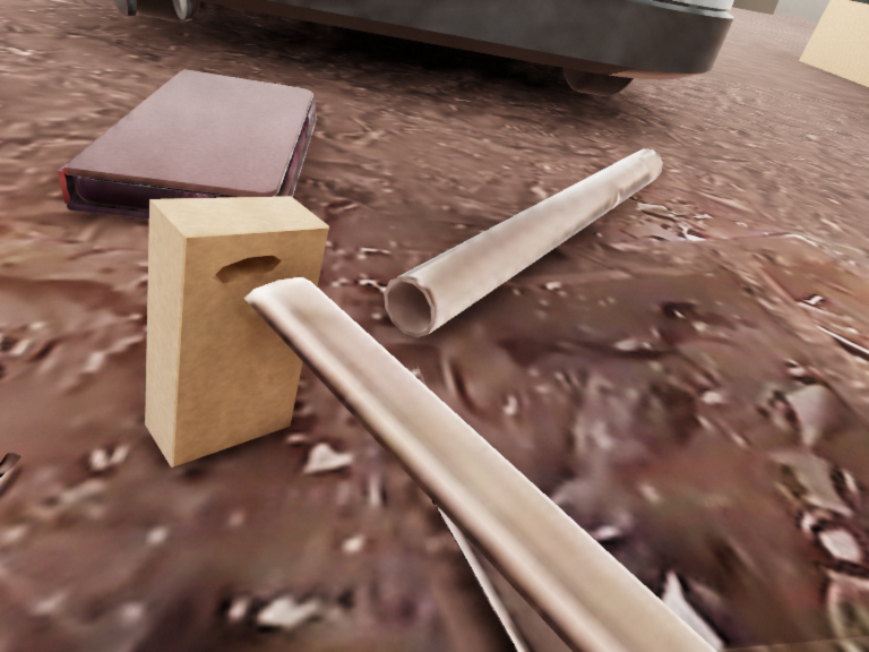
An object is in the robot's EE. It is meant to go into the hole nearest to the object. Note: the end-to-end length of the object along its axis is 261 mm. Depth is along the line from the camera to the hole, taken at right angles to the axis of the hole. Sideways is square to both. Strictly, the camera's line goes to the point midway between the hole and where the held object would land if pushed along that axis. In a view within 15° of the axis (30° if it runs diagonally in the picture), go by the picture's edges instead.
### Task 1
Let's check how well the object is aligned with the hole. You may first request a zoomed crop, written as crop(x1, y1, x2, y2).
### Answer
crop(170, 180, 440, 450)
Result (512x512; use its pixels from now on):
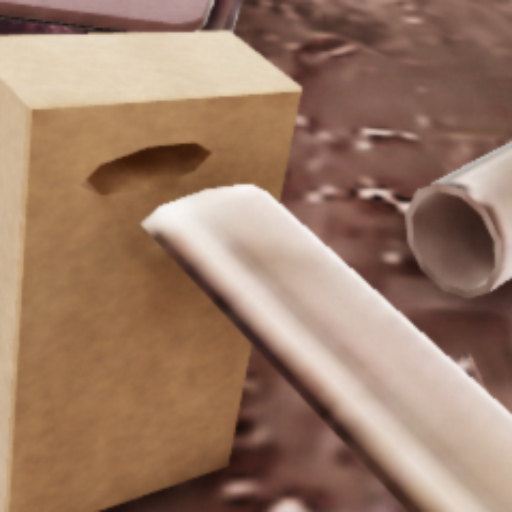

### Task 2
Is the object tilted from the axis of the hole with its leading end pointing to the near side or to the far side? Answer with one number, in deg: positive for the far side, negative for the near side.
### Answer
1

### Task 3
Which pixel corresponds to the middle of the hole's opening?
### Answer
[148, 168]

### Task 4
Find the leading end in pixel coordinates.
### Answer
[206, 207]

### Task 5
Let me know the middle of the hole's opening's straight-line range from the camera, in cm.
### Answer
11.8 cm

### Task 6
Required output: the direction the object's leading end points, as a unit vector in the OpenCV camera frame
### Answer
[-0.65, -0.53, 0.54]

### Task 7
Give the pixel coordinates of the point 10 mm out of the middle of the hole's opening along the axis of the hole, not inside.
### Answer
[196, 215]

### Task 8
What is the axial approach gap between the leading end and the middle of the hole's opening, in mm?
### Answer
10 mm

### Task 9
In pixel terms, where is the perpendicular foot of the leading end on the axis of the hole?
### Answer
[197, 217]

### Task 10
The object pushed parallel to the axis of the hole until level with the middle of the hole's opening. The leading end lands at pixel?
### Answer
[156, 158]
